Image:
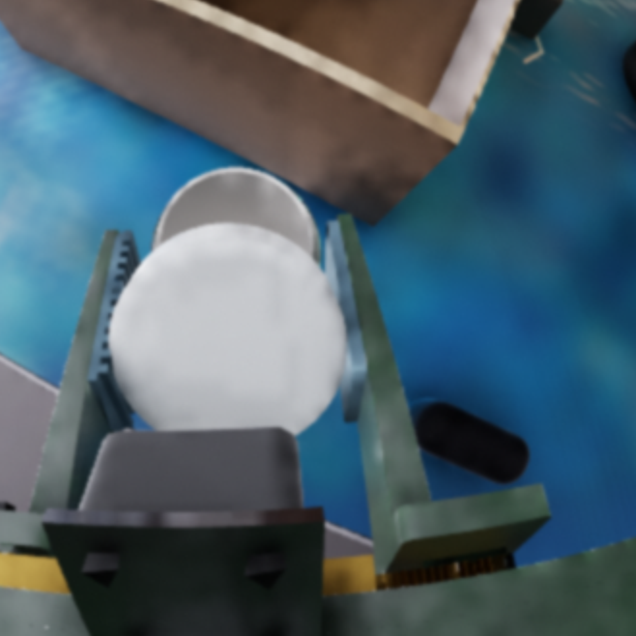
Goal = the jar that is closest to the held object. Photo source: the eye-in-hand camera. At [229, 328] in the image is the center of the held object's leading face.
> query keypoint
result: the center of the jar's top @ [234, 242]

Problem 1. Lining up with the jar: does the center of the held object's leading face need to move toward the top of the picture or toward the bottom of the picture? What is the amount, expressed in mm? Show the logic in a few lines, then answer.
Bottom at [229, 328], jar at [234, 242]
Gap along the axis ≈ 18.6 mm
Pushed straight on, it lands at [232, 331]
Its miss has a component of 89.1 px toward the bottom of the picture
Scale that way ≈ 3.73 px/mm
Offset = 89.1 / 3.73 = 23.9 mm
Answer: Up, 23.9 mm
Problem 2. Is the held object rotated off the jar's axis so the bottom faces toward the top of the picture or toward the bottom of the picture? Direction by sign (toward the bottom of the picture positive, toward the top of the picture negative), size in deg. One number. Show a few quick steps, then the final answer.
Bottom at [229, 328]
10 mm back along its center line: [227, 346]
If it were straight, that would be at [227, 325]
The difference has a component of 20.2 px toward the bottom of the picture
At about 4.64 px/mm, that's 20.2 / 4.64 = 4.4 mm
Its rear end leans asin(4.4 / 10) = 26° that way, so its bottom points toward the top of the picture
Answer: -26
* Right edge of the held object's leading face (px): [338, 327]
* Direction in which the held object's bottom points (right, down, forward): [0.04, -0.26, 0.96]
